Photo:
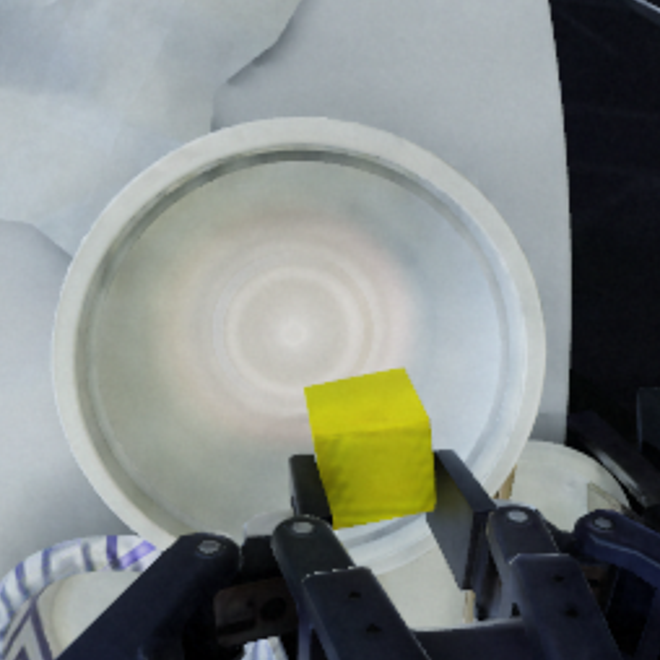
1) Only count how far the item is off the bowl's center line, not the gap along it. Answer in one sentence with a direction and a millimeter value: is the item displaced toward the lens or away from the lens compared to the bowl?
It is displaced 11.9 mm away from the lens.
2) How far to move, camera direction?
11.9 mm toward the camera.
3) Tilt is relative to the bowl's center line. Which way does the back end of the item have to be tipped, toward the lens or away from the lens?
Toward the lens
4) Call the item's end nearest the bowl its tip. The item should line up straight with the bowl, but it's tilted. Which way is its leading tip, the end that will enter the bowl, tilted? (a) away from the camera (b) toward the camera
b
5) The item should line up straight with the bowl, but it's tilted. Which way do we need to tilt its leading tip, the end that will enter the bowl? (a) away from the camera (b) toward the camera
a
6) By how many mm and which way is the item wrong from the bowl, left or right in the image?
12.0 mm right
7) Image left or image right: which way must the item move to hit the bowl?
Image left
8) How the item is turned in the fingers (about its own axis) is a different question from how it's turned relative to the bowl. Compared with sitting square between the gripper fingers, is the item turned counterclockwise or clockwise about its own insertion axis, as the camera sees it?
Counterclockwise
